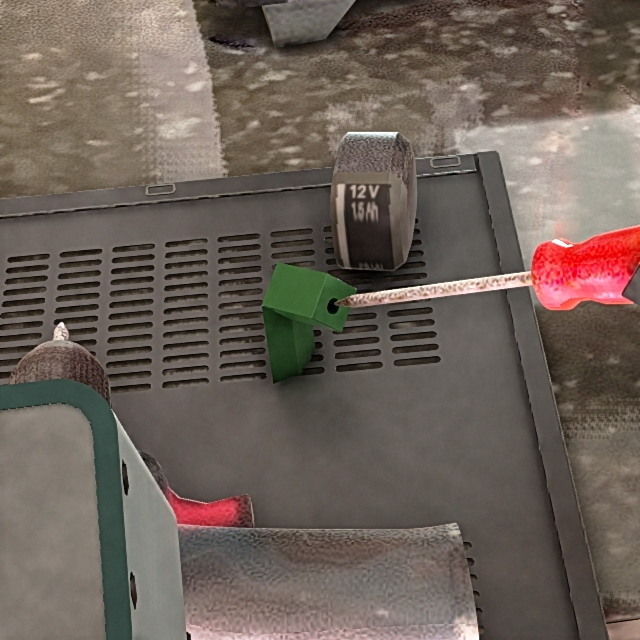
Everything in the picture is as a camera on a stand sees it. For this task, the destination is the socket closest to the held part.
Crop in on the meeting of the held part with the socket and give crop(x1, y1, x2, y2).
crop(310, 260, 410, 360)
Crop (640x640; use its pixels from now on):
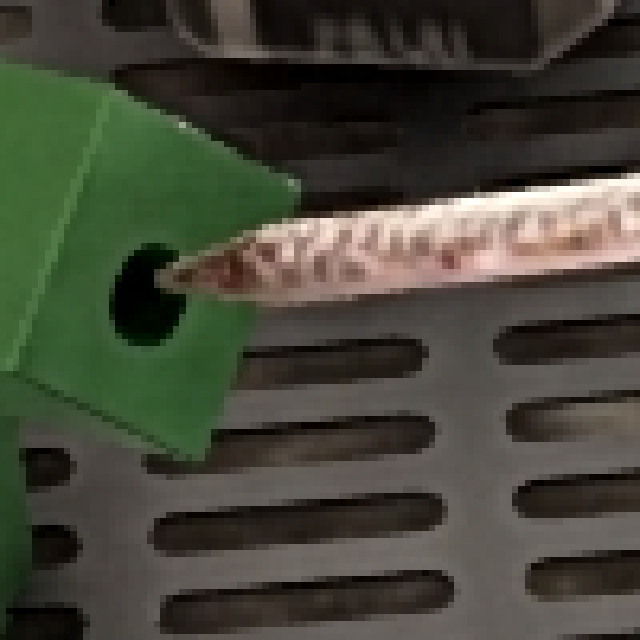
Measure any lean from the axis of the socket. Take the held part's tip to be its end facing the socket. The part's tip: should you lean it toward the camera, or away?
away
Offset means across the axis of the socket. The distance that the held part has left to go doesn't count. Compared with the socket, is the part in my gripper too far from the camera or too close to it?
It's too close to the camera.
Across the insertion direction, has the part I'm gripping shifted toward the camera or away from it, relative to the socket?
It has shifted toward the camera.
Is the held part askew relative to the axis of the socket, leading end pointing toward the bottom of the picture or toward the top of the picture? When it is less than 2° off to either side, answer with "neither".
Down
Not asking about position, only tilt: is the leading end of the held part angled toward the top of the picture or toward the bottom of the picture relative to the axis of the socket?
Down
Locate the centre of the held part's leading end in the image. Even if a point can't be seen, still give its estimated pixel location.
(161, 279)
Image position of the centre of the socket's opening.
(149, 296)
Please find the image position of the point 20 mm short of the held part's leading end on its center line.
(432, 244)
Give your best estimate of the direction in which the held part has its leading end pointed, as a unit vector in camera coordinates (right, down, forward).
[-0.77, 0.09, 0.63]
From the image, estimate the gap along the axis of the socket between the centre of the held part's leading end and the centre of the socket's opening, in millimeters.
2.0 mm
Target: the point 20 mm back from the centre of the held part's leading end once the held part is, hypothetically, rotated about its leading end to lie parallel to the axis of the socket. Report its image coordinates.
(407, 340)
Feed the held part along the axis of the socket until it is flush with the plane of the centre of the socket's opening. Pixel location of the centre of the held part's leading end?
(137, 274)
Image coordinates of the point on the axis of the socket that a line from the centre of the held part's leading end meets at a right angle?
(173, 302)
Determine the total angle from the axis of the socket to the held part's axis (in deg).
17°
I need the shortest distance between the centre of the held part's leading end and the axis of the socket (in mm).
1.9 mm
